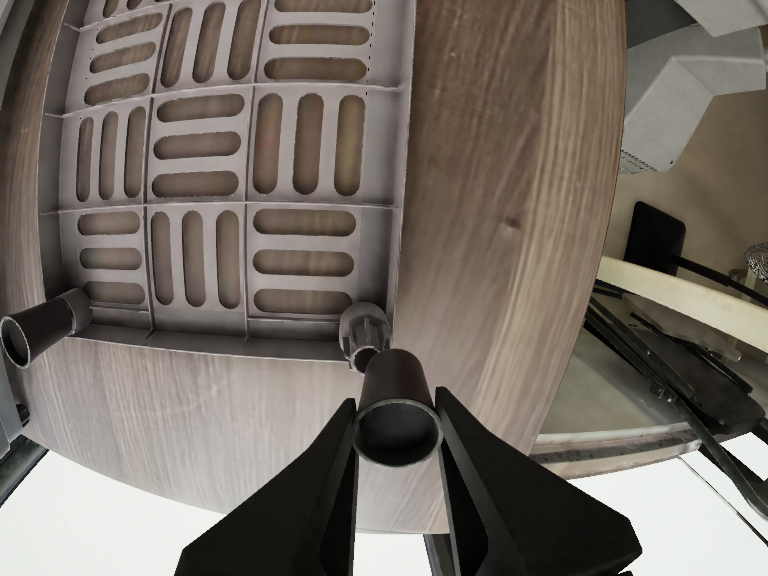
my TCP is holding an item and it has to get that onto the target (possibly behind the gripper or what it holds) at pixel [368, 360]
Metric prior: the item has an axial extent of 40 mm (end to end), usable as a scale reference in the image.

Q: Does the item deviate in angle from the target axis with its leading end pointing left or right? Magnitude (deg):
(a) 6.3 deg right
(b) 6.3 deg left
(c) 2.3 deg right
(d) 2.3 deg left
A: a
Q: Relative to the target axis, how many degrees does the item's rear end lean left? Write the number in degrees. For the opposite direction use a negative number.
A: 6.3
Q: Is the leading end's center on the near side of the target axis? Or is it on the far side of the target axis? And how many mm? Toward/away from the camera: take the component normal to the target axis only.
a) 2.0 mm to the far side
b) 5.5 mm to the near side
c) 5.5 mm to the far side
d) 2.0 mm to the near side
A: c
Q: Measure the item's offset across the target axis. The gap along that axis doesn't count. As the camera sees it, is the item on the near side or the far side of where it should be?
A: the far side
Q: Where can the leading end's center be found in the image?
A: [394, 372]
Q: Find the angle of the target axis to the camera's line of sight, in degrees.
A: 27.2 deg
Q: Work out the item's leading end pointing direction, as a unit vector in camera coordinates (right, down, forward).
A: [0.00, -0.26, 0.97]
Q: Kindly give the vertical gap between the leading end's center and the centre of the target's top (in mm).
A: 3.9 mm
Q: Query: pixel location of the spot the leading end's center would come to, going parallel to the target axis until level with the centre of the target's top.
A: [392, 368]
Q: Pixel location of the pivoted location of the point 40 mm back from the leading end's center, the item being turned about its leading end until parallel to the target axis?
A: [412, 436]
